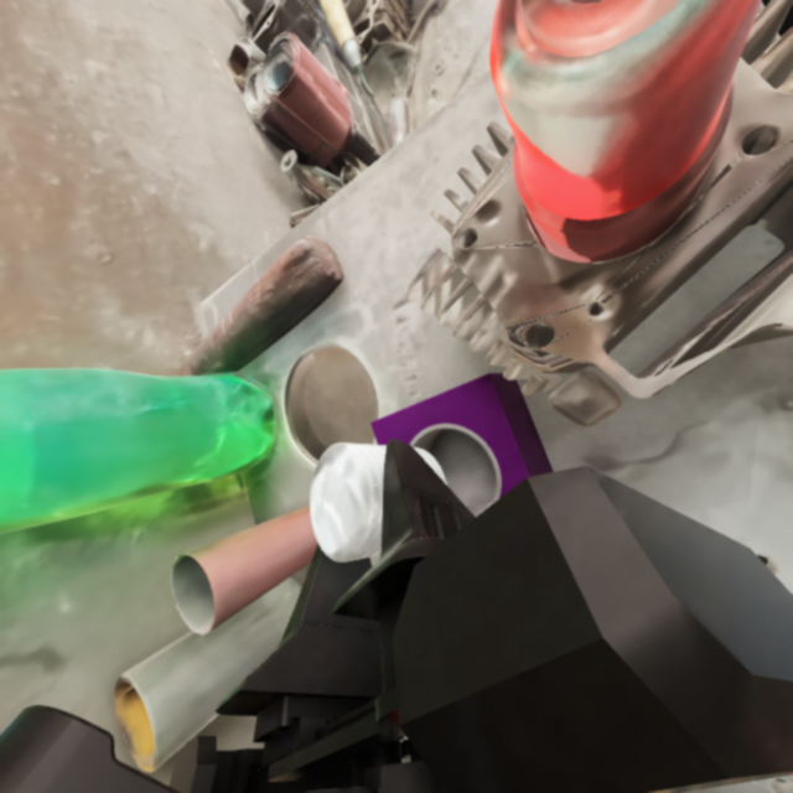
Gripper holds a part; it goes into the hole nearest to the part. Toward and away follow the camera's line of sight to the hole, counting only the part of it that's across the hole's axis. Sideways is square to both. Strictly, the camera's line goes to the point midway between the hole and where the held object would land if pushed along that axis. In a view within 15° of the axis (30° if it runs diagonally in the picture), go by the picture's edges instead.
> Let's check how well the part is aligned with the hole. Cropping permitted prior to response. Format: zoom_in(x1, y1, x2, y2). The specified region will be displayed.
zoom_in(270, 330, 570, 630)
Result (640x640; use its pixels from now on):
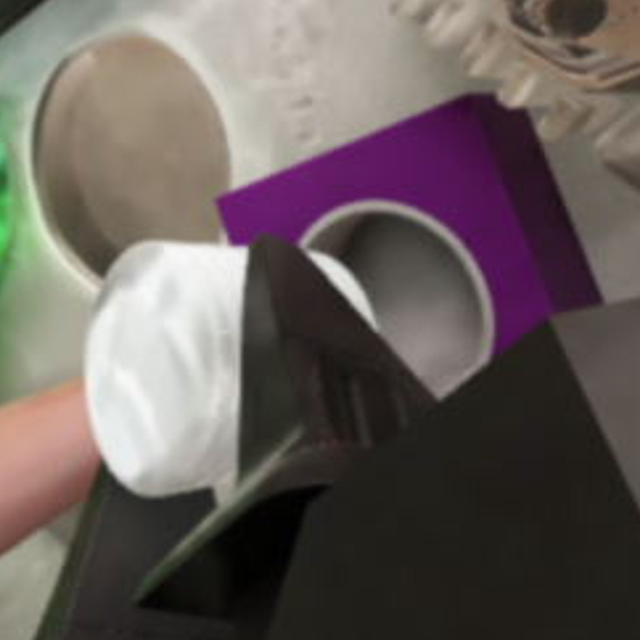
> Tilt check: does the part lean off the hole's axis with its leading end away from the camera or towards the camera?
towards
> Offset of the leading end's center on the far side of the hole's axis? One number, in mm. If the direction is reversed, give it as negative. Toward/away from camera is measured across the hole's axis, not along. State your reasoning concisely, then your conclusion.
Leading end at (304, 353), hole at (381, 311)
Gap along the axis ≈ 13.6 mm
Pushed straight in, it lands at (332, 336)
Its miss has a component of 54.5 px away from the camera
Scale that way ≈ 3.78 px/mm
Offset = 54.5 / 3.78 = 14.4 mm
Answer: +14.4
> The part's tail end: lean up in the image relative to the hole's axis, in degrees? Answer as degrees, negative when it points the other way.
+19
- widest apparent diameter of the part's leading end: 212 px
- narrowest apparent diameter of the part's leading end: 144 px
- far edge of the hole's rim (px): (308, 356)
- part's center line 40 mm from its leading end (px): (150, 363)
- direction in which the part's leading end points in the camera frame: [0.74, 0.14, 0.66]
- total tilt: 20°
